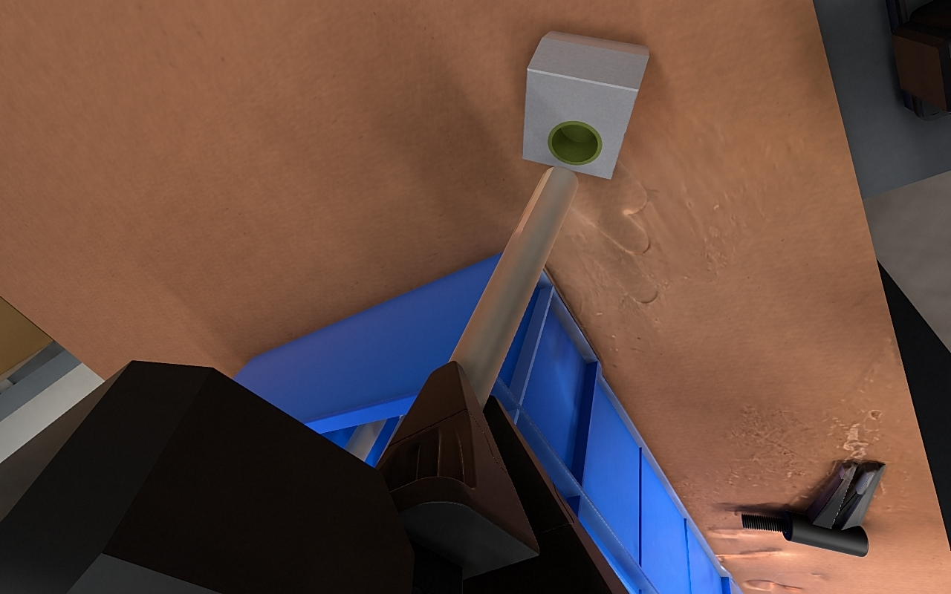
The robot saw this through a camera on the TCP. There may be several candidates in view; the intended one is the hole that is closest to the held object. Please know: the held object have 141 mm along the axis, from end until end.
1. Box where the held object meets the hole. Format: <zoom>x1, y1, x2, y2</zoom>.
<zoom>460, 80, 710, 330</zoom>
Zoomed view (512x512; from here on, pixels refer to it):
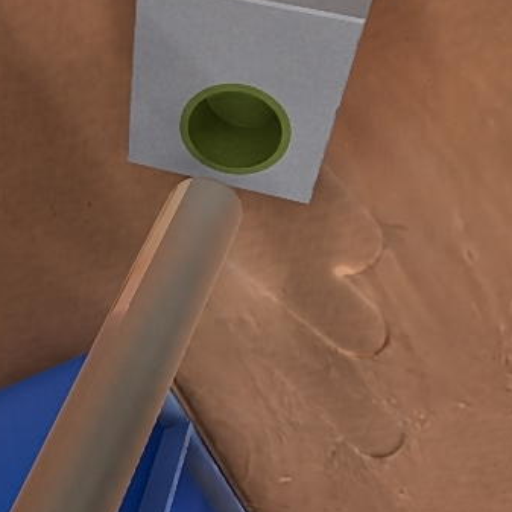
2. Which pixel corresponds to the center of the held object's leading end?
(206, 204)
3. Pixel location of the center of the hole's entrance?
(234, 131)
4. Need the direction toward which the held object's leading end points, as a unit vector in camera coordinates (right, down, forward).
[0.39, -0.77, 0.50]
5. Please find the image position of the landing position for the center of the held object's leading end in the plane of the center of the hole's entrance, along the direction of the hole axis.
(231, 136)
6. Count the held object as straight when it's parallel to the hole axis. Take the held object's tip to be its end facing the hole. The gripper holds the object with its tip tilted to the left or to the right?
The tip is tilted to the right.
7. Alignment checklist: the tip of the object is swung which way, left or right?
right
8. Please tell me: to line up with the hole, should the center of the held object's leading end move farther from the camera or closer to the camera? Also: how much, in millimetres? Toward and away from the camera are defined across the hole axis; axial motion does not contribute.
2 mm closer
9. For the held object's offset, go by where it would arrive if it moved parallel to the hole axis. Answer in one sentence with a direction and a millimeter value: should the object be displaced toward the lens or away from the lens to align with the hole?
It should be displaced 2 mm toward the lens.
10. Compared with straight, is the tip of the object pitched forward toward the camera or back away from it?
The tip is pitched back away from the camera.
